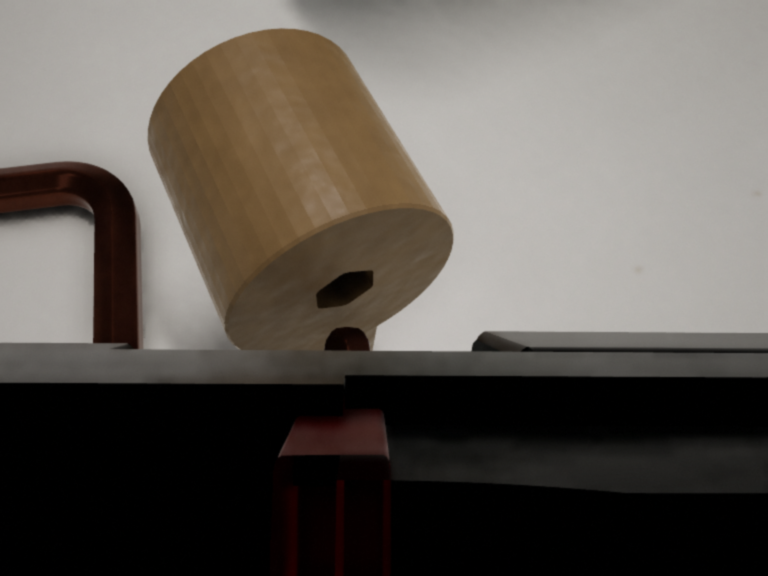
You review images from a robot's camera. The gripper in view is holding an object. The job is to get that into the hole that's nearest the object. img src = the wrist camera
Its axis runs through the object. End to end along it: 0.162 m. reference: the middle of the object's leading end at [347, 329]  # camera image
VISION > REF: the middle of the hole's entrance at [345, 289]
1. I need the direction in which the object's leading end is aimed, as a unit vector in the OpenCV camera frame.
[0.01, -0.96, 0.26]

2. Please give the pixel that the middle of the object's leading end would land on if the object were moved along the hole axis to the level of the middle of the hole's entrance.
[335, 304]

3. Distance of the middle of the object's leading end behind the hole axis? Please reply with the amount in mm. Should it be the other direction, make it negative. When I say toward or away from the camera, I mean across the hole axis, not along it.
3.3

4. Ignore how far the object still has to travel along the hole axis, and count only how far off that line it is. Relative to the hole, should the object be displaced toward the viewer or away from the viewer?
Toward the viewer

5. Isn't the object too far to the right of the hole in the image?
No

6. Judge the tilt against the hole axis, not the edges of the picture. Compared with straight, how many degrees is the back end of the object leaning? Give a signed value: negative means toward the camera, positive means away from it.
+10°

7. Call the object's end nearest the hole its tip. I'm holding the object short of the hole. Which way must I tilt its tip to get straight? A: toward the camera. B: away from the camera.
B

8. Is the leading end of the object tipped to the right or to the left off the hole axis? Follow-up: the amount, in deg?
28 degrees right

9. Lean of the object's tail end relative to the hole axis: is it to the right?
No
